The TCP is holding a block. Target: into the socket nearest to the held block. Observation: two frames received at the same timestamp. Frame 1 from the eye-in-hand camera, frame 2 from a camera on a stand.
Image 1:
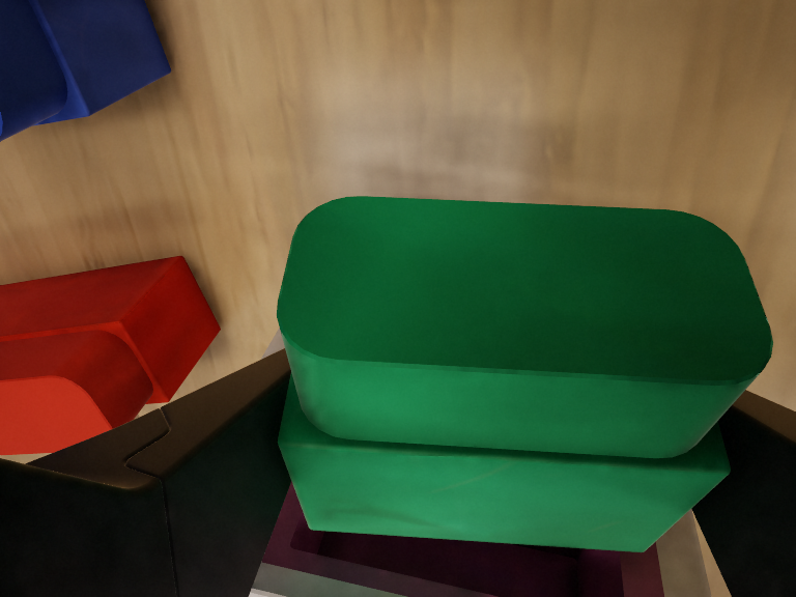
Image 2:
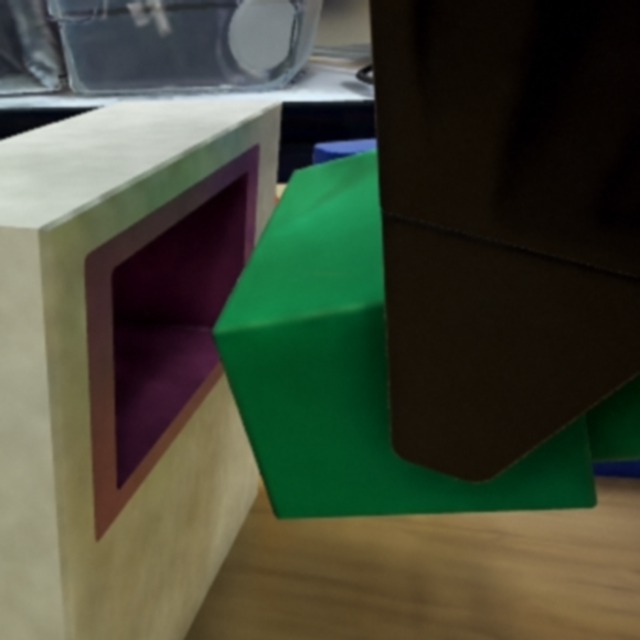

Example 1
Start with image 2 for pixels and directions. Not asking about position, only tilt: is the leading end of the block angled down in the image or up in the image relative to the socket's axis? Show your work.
Leading end at [286, 322]
10 mm back along its center line: [349, 311]
If it were straight, that would be at [350, 329]
The difference has a component of 18.1 px up in the image
At about 6.38 px/mm, that's 18.1 / 6.38 = 2.8 mm
Its tail end leans asin(2.8 / 10) = 16° that way, so its leading end points down in the image
So: down
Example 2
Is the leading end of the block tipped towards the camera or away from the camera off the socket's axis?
away
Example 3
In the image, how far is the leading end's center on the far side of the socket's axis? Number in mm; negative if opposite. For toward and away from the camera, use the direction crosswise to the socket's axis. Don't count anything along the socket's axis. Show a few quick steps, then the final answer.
Image 2: leading end at [286, 322], socket at [191, 309]
Image 1: leading end at [474, 461], socket at [462, 511]
Let g be the gap along the axis, d the offset away from image 2's camera, and s the offset downward in image 2
s ≈ 0.2 mm
In image 2 it looks 15.4 mm out along the axis: 0.96 g + 0.29 d = 15.4
In image 1 it looks 0.1 mm across the axis (right is positive): -0.96 d + 0.29 s = 0.1
Solving: g = 16.1 mm, d = 0.0 mm
So: 0.0
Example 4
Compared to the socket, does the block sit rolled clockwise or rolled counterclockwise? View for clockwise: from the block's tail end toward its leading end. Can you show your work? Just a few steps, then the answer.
Across its leading end, its midline runs from [259, 235] to [310, 401]
Matched to the socket, that would run from [262, 230] to [308, 407]
So it's rolled about 8° counterclockwise
So: counterclockwise
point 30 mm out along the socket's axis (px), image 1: [484, 414]
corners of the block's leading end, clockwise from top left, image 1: [329, 384], [620, 401], [646, 553], [307, 530]
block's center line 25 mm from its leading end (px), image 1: [488, 402]
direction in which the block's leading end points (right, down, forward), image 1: [0.00, 0.61, 0.79]
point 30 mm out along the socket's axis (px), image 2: [376, 331]
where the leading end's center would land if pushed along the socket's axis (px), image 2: [191, 310]
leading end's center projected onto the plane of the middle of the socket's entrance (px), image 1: [463, 510]
